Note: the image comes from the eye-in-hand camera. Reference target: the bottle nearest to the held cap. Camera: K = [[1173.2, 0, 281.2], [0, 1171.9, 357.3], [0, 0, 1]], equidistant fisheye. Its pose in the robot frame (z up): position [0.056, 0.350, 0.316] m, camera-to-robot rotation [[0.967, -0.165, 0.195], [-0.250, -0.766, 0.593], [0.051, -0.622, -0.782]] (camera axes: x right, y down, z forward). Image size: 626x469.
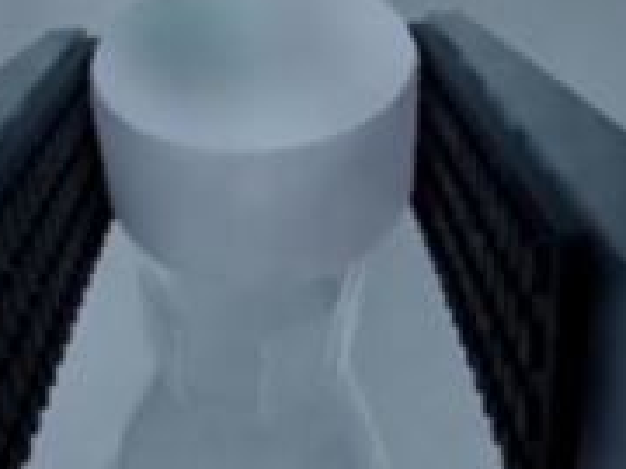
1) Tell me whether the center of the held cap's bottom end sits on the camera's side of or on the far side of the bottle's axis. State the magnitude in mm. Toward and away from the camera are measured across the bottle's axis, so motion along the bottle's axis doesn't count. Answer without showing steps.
Camera's side, 4 mm
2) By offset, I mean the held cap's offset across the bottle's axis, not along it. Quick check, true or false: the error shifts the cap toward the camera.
True
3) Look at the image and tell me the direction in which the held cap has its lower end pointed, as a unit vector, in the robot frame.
[0.07, -0.05, -1.00]
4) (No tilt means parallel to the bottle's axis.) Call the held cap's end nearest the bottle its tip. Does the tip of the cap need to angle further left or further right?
Further left
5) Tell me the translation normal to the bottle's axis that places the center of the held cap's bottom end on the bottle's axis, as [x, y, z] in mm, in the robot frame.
[0.4, 3.9, 0.0]
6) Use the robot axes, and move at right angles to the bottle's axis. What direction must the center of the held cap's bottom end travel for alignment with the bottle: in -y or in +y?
+y
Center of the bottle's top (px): (252, 260)
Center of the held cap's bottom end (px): (261, 186)
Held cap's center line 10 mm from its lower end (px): (257, 115)
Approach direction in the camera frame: [-0.05, 0.62, 0.78]
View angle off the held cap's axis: 49 deg
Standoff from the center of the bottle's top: 16 mm
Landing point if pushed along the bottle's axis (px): (256, 284)
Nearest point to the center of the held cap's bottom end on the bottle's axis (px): (256, 162)
